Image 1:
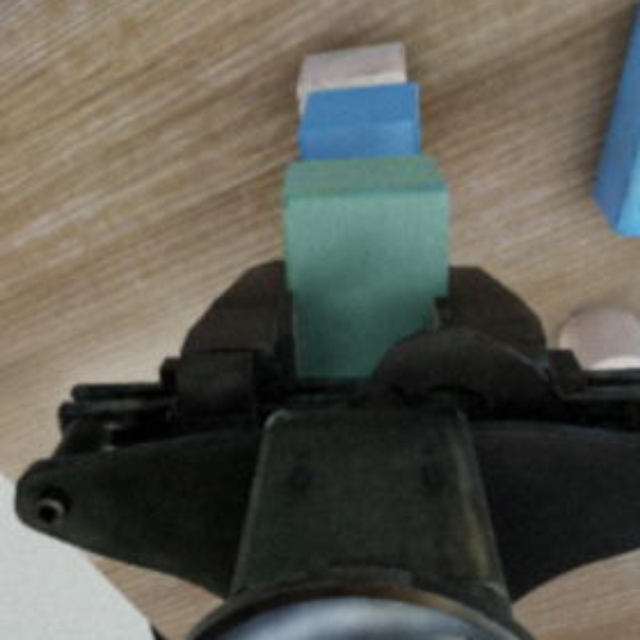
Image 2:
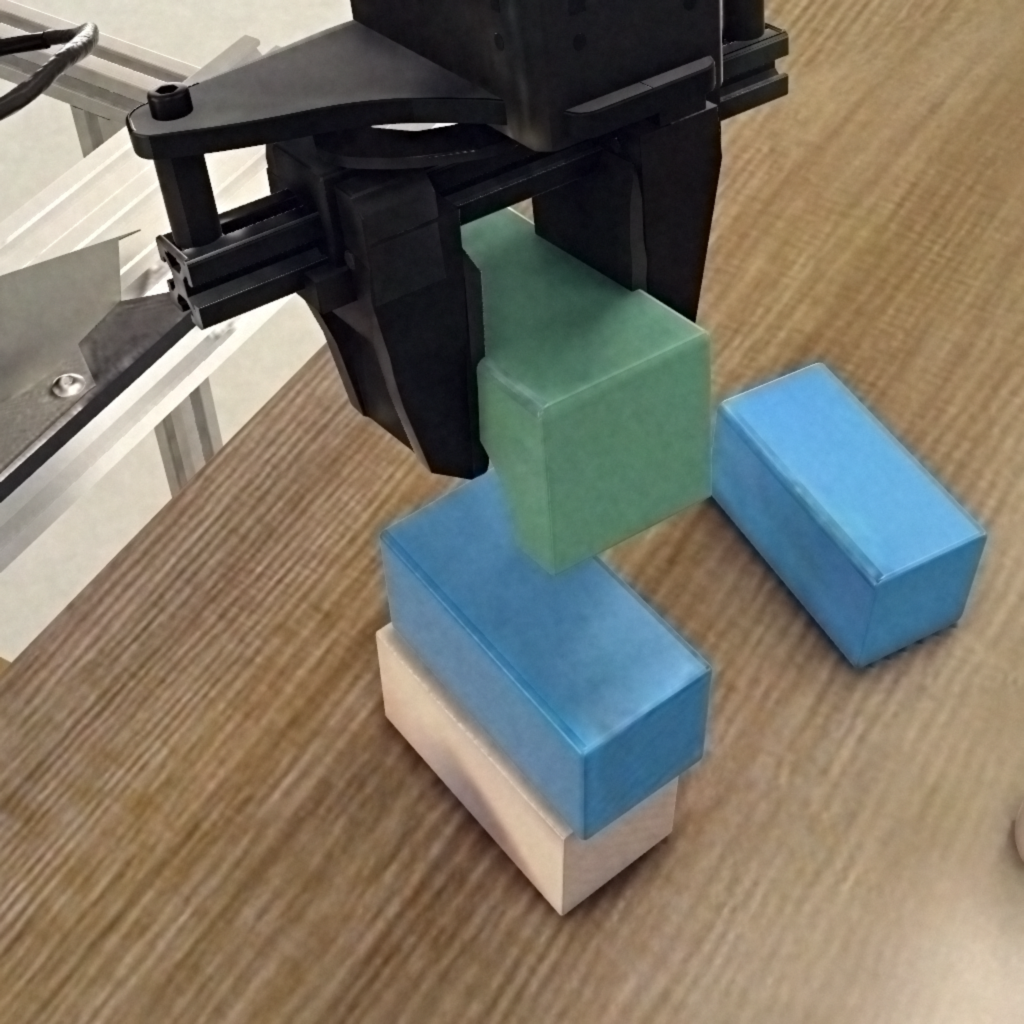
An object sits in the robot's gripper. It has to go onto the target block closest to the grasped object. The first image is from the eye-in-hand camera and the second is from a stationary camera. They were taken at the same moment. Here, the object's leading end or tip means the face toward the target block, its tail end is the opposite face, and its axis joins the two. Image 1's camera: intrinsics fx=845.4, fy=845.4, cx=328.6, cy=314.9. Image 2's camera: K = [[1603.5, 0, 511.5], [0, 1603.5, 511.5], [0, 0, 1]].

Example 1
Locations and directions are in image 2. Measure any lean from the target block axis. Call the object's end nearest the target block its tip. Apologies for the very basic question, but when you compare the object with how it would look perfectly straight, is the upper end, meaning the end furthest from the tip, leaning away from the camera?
Yes

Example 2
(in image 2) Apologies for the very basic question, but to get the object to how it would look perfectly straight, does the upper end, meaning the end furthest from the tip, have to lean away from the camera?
No

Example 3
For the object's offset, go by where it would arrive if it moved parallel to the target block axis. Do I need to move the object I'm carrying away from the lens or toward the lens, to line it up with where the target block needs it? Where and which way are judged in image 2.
I need to move it toward the lens.

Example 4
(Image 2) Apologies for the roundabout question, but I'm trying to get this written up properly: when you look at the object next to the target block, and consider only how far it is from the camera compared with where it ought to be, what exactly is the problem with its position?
It's too far from the camera

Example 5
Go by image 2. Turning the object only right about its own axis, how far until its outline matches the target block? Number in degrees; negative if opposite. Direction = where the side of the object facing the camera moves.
3

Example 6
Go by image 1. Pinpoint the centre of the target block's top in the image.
(367, 239)

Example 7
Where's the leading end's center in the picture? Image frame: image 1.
(364, 294)

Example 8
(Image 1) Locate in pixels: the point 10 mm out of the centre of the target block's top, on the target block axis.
(366, 258)

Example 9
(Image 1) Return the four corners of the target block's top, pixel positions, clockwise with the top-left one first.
(295, 129), (419, 120), (429, 335), (323, 341)

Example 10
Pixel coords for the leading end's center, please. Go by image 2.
(523, 446)

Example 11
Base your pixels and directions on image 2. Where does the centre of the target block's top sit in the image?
(539, 595)

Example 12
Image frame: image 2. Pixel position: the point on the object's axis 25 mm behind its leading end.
(507, 315)

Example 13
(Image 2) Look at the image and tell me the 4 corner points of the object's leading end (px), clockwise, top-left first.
(354, 400), (498, 337), (714, 497), (554, 579)

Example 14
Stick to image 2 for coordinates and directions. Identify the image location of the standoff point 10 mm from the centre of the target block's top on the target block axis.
(539, 559)

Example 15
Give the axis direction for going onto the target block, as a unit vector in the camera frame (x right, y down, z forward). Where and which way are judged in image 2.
[0.02, 0.67, 0.74]

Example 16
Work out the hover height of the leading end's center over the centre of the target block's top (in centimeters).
3.42 cm

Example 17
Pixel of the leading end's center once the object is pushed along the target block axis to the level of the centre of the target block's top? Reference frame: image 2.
(525, 579)

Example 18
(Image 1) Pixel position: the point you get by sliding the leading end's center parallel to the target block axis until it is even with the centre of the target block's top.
(367, 224)

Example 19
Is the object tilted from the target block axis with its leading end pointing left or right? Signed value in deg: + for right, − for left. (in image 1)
-1

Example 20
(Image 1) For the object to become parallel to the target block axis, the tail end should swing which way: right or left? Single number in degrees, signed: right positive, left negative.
-1
